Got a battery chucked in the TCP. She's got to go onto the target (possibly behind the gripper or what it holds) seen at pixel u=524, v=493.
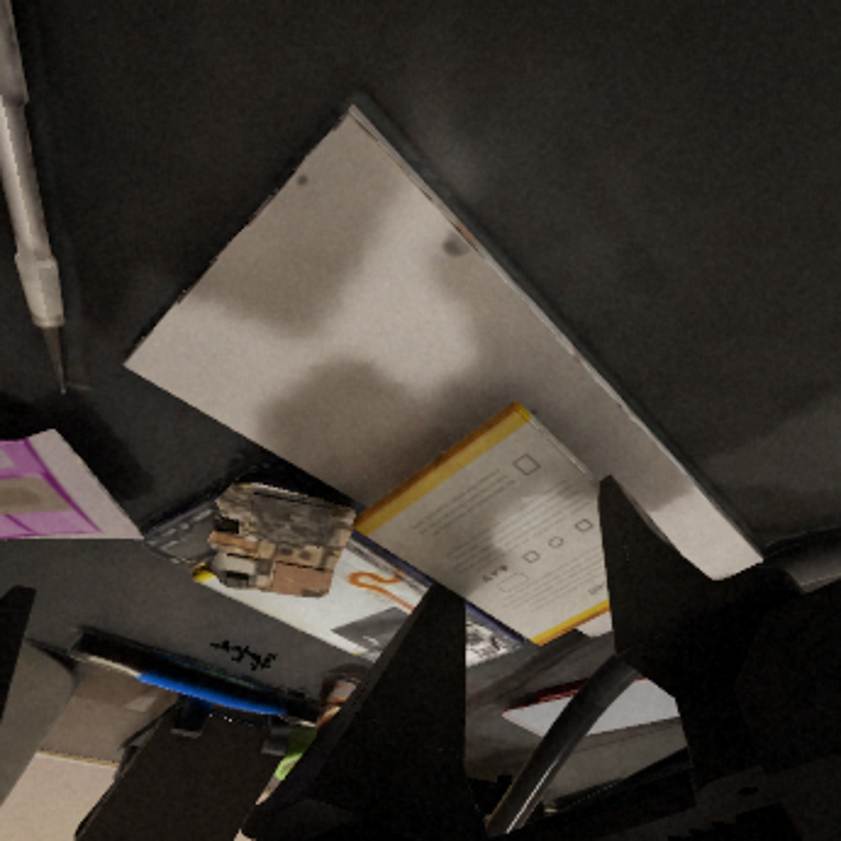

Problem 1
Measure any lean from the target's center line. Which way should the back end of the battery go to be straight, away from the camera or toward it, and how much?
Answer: Away from the camera, 7 degrees.

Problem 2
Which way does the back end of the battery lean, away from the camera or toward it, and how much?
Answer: Toward the camera, 7 degrees.

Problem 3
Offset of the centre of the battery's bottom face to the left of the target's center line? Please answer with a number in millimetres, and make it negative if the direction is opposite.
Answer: -1

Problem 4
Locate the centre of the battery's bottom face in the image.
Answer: (529, 541)

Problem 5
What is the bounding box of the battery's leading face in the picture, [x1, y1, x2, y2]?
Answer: [352, 397, 685, 637]

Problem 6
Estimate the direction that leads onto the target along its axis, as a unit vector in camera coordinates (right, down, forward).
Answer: [-0.04, -0.71, 0.71]

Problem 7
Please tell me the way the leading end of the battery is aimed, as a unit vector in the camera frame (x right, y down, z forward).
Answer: [-0.06, -0.61, 0.79]

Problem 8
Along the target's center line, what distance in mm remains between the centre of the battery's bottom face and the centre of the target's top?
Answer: 20 mm

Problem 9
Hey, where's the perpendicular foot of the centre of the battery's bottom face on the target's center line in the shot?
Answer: (526, 542)

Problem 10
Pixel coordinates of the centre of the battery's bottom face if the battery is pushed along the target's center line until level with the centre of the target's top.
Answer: (527, 492)
